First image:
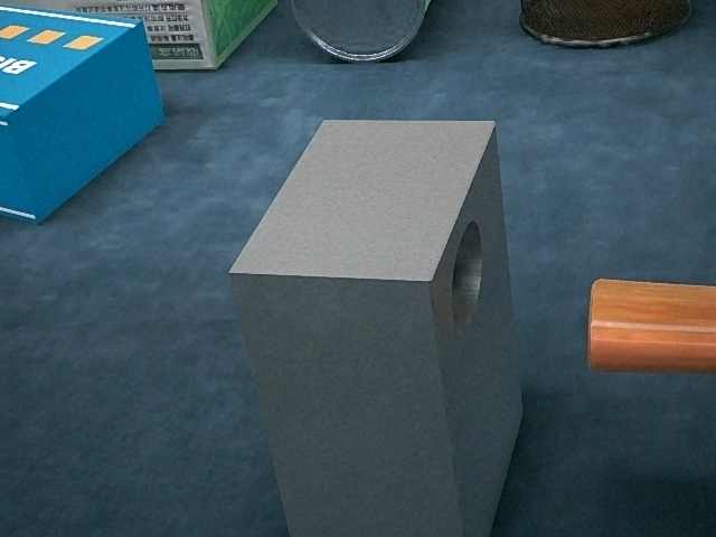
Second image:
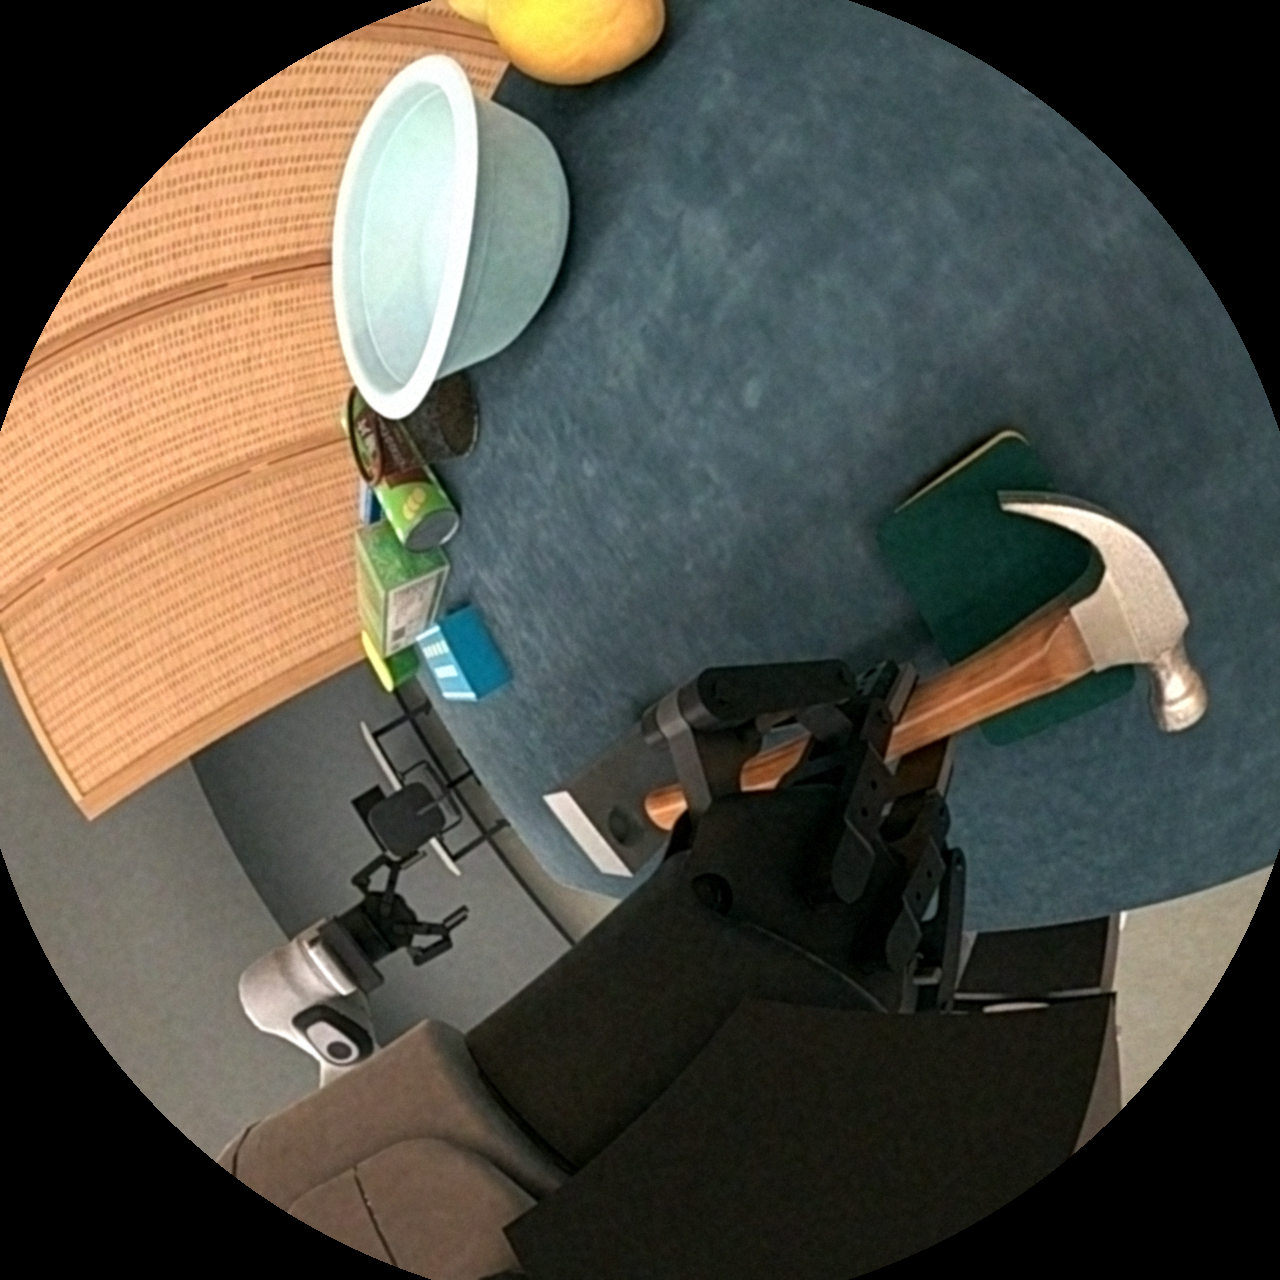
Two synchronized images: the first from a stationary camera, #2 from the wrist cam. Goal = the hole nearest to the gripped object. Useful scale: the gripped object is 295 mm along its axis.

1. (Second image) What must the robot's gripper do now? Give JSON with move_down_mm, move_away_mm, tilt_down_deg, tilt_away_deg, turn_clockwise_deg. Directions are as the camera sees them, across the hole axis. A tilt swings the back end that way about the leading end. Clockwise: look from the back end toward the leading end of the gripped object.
{"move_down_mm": 8.7, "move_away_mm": -10.8, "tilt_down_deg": 5, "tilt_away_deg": 1, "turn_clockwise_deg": 0}
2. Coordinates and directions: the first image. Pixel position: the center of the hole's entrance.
(467, 277)
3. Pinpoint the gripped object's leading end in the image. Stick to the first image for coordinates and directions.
(590, 325)
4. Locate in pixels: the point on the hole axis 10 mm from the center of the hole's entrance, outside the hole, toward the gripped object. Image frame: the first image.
(506, 278)
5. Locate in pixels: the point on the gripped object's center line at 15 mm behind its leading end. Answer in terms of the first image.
(650, 327)
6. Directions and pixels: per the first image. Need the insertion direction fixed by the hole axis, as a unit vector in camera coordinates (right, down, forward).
[-0.95, -0.04, 0.31]
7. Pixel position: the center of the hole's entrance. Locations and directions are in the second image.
(625, 825)
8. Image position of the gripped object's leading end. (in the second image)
(660, 810)
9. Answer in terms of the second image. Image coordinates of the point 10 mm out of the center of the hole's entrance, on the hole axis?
(632, 825)
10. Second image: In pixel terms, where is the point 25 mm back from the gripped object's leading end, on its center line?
(681, 804)
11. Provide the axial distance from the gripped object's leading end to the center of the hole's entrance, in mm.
30
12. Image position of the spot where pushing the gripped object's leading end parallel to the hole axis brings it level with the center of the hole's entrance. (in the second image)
(638, 812)
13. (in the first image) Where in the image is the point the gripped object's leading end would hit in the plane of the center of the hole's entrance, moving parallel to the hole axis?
(473, 319)
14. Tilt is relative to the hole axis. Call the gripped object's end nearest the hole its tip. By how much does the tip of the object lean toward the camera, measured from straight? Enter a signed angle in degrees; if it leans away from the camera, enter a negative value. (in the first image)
5°
